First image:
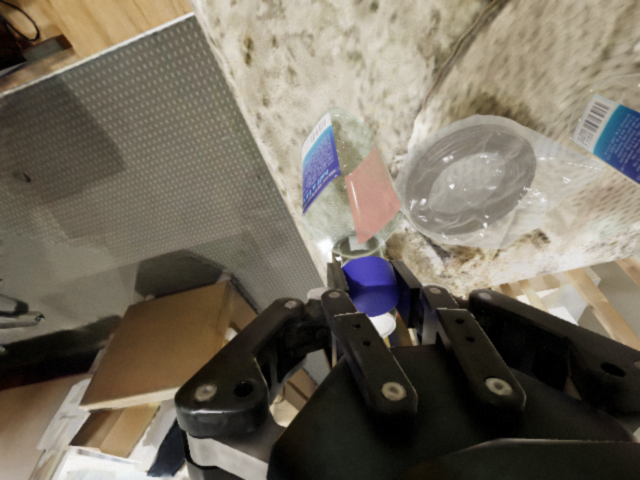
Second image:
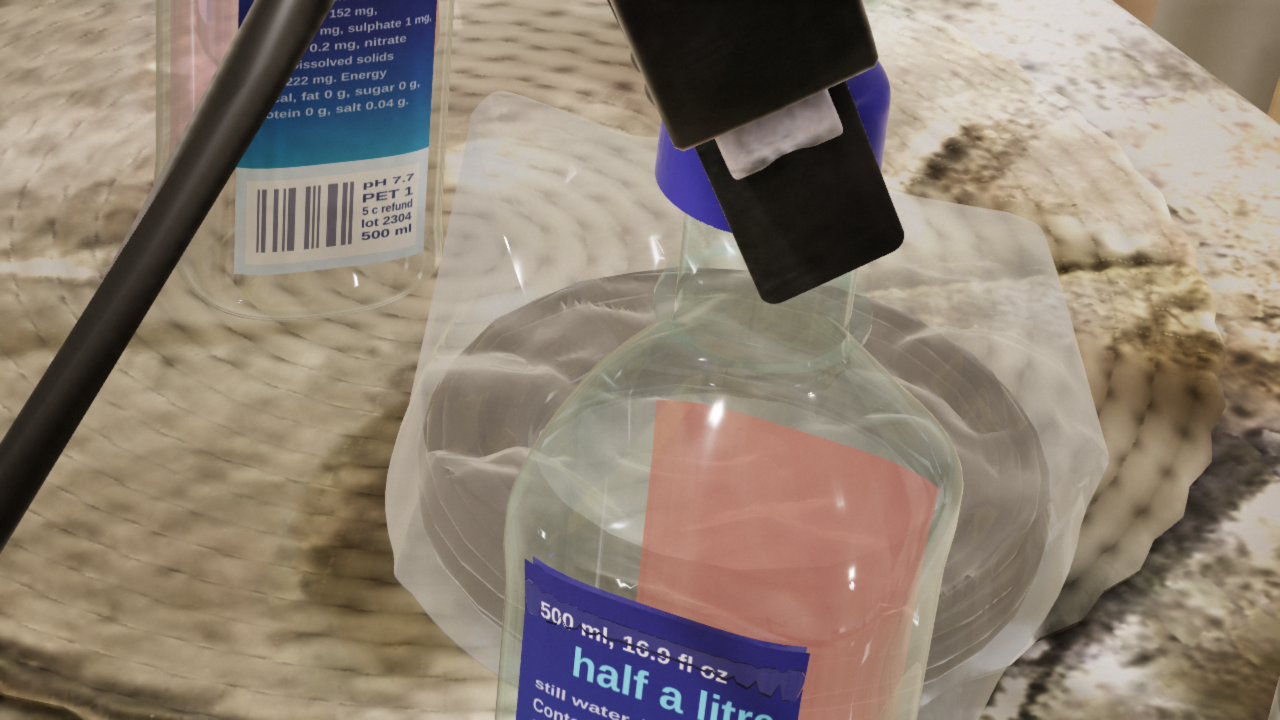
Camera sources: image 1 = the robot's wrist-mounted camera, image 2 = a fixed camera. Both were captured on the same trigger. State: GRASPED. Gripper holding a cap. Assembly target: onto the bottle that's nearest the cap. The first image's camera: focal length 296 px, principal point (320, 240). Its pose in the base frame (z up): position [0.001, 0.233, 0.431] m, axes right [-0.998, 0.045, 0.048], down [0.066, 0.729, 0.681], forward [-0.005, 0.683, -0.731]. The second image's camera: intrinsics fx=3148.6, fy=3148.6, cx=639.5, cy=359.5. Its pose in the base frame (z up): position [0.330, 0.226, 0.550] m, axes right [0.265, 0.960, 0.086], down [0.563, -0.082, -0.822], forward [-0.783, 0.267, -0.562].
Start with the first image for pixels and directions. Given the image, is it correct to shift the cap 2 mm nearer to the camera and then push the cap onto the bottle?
Not yet. That move goes the wrong way. Move the cap 2 mm further from the camera. Then slide it straight on.
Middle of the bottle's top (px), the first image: (363, 268)
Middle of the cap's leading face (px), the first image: (365, 274)
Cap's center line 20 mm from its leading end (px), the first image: (371, 304)
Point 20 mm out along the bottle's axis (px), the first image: (369, 296)
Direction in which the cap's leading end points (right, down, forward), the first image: [-0.06, -0.69, 0.72]
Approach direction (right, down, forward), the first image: [-0.05, -0.68, 0.73]
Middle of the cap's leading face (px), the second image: (765, 183)
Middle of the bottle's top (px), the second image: (774, 222)
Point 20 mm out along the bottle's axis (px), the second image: (790, 99)
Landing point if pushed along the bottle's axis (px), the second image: (760, 224)
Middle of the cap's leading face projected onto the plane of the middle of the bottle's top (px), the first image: (363, 265)
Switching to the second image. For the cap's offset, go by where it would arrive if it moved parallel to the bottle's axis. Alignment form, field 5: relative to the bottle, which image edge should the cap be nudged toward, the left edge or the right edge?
Right edge
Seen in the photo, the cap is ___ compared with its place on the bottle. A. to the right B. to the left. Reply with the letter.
B
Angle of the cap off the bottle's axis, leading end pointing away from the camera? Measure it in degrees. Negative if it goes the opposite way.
-0.7
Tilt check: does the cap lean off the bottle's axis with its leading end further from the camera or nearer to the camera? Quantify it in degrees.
Nearer, 0.7°
